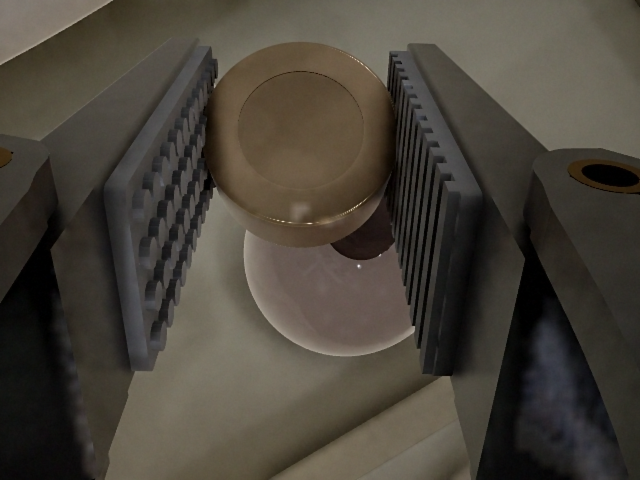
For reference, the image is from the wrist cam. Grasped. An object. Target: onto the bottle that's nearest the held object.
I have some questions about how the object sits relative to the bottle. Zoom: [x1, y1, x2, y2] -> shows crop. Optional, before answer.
[40, 60, 420, 440]
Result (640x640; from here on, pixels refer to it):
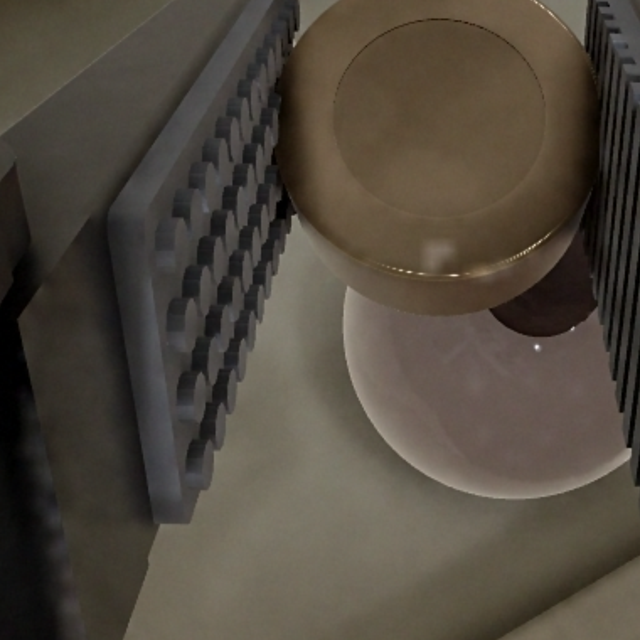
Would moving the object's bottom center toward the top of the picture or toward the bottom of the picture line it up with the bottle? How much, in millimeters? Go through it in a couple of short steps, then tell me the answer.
Bottom at (440, 175), bottle at (554, 244)
Gap along the axis ≈ 58.2 mm
Pushed straight on, it lands at (442, 282)
Its miss has a component of 39.2 px toward the bottom of the picture
Scale that way ≈ 6.35 px/mm
Offset = 39.2 / 6.35 = 6.2 mm
So: 6.2 mm up
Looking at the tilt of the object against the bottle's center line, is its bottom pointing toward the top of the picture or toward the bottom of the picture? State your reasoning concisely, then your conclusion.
Bottom at (440, 175)
10 mm back along its center line: (439, 136)
If it were straight, that would be at (439, 144)
The difference has a component of 8.2 px toward the top of the picture
At about 10.64 px/mm, that's 8.2 / 10.64 = 0.8 mm
Its top leans asin(0.8 / 10) = 5° that way, so its bottom points toward the bottom of the picture
So: Down
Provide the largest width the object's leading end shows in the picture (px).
293
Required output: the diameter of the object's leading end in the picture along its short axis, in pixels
275
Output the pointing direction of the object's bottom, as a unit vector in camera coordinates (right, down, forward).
[-0.02, 0.24, 0.97]
